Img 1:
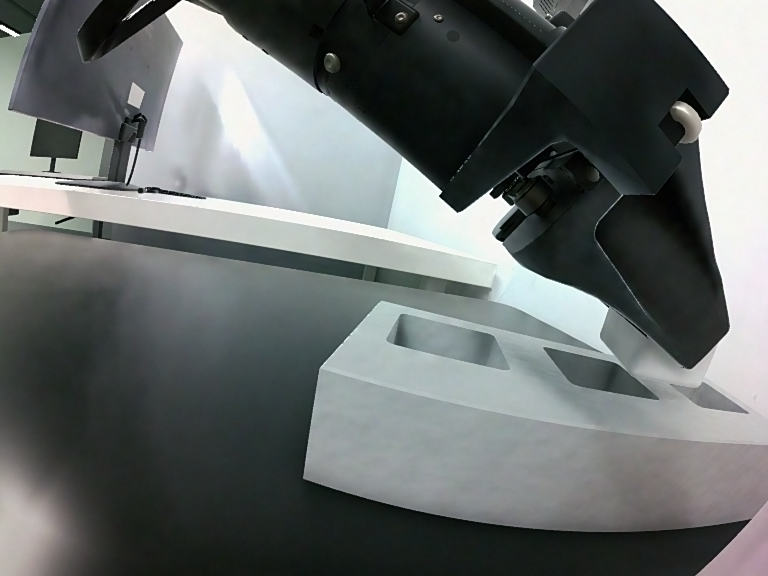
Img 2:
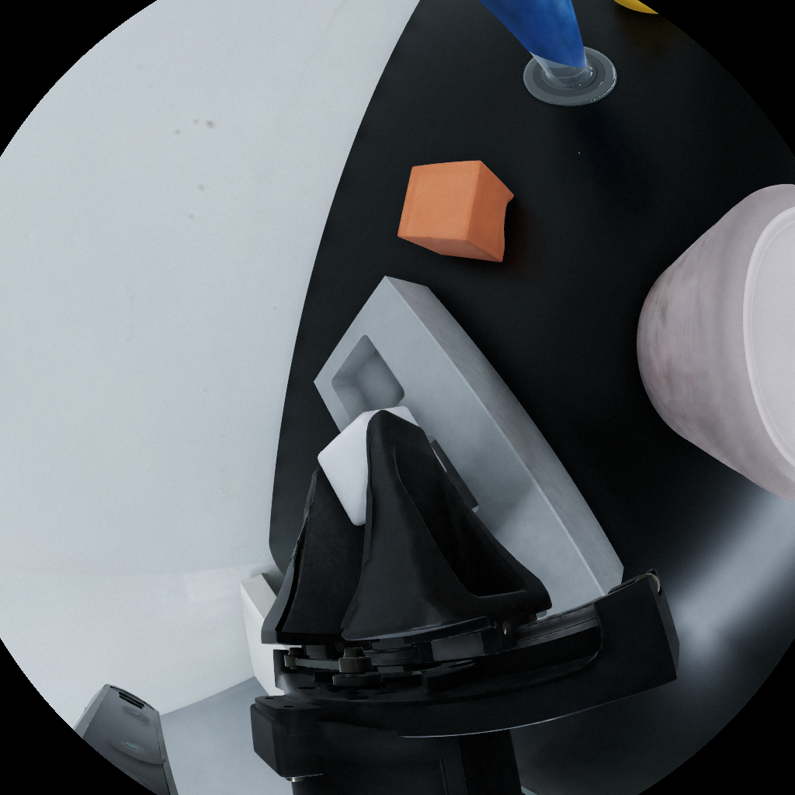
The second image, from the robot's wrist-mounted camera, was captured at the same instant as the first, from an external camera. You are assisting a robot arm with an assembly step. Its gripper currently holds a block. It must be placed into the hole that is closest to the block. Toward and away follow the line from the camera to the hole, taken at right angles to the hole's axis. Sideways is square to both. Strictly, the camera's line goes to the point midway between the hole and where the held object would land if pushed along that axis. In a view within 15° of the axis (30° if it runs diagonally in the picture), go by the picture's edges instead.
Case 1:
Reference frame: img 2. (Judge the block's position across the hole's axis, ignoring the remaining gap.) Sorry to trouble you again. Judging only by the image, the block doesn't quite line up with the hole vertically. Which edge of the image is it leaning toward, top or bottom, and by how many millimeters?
Top, 17 mm
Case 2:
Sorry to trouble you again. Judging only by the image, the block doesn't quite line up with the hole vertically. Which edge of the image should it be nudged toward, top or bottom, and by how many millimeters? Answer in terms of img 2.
Bottom, 17 mm
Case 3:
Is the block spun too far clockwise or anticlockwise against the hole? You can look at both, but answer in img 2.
clockwise
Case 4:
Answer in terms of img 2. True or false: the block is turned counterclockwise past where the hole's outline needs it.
False
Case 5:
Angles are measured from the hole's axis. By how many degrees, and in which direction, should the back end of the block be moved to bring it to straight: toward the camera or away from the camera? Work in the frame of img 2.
6.3°, away from the camera
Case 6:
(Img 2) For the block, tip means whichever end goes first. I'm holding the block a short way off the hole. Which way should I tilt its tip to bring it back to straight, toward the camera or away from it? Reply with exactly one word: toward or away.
toward
